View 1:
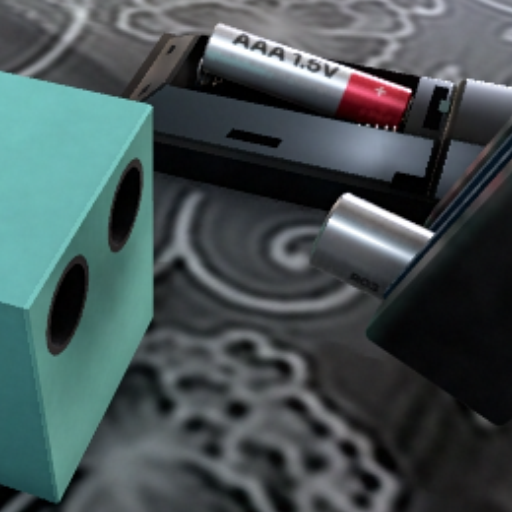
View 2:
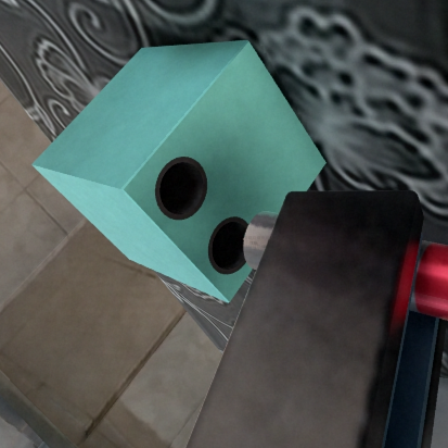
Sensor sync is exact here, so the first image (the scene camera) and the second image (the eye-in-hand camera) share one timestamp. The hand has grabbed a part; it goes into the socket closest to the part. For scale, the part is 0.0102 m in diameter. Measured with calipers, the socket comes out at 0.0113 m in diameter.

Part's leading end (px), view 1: [324, 227]
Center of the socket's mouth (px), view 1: [126, 206]
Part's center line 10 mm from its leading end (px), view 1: [395, 261]
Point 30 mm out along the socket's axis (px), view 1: [334, 258]
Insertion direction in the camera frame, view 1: [-0.93, -0.28, 0.25]
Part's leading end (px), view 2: [258, 239]
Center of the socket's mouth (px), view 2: [182, 188]
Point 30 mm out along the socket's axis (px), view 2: [281, 212]
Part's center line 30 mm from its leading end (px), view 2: [426, 277]
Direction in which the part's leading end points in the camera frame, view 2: [-0.79, -0.11, 0.61]
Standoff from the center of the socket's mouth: 28.0 mm
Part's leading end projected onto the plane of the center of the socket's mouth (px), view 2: [167, 212]
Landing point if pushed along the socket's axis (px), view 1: [122, 177]
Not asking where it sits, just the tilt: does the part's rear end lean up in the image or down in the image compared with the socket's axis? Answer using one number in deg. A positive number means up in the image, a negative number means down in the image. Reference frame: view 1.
-11.5
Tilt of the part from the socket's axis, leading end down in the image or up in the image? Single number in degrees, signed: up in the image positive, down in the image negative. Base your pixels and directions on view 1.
+11.5
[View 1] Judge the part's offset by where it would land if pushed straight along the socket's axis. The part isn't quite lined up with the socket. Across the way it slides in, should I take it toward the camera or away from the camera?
away
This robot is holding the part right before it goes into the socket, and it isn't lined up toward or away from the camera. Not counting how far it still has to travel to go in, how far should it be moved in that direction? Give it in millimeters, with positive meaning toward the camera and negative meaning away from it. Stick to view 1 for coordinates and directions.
-4.8 mm
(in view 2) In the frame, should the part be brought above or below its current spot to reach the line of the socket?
Above
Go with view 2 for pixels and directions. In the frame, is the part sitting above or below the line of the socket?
Below
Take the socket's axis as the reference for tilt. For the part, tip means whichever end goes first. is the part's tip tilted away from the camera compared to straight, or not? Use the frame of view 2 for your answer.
no
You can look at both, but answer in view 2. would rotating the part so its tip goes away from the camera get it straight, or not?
yes
